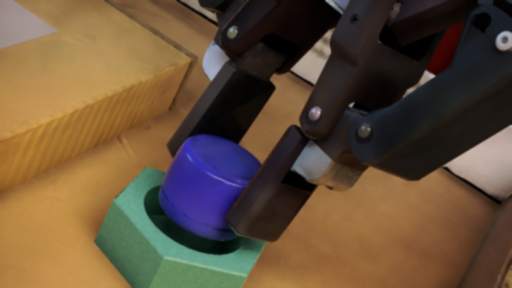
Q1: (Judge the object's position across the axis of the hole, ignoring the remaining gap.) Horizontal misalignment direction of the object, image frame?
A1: right
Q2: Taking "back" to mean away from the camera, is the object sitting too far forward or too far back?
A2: too far back
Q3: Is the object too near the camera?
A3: No
